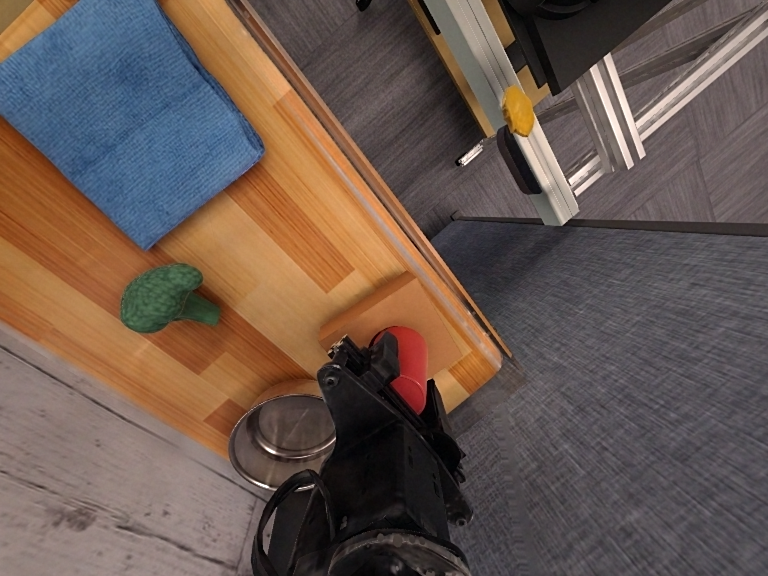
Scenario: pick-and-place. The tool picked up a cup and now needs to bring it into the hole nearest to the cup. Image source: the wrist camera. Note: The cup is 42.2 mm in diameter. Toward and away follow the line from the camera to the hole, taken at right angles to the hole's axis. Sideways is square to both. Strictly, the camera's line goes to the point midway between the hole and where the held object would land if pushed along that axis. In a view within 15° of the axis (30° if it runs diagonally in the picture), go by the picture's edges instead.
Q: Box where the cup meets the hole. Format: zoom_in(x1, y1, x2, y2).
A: zoom_in(330, 280, 450, 400)
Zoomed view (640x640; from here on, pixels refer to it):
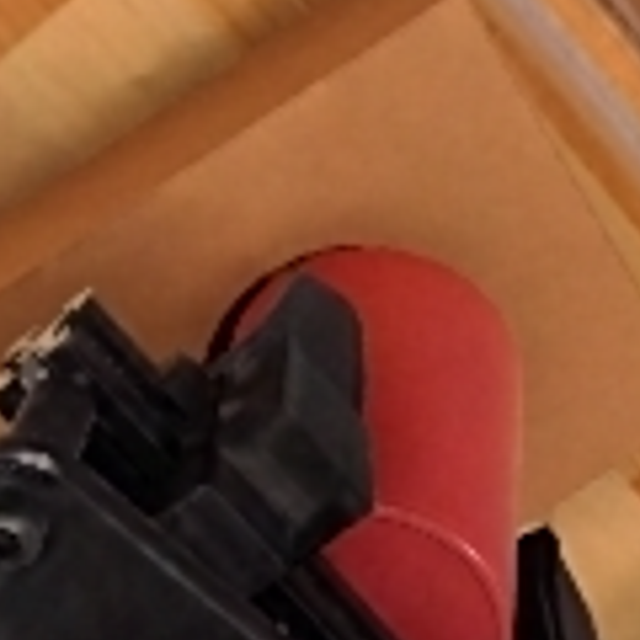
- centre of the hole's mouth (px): [345, 380]
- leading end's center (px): [373, 382]
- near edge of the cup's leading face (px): [319, 254]
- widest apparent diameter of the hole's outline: 293 px
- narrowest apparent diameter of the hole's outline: 253 px
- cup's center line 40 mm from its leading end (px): [364, 559]
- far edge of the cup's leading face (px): [424, 504]
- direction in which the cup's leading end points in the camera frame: [0.09, -0.28, 0.96]
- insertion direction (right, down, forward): [-0.18, -0.27, 0.95]
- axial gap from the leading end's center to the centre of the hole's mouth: 6 mm
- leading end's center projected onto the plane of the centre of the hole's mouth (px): [364, 362]
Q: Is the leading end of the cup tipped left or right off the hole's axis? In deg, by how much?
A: right, 14°
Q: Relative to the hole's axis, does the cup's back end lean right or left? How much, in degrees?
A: left, 14°
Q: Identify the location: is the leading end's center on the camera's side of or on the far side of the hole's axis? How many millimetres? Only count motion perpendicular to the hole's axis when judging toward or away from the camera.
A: camera's side, 1 mm
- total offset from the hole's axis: 4 mm
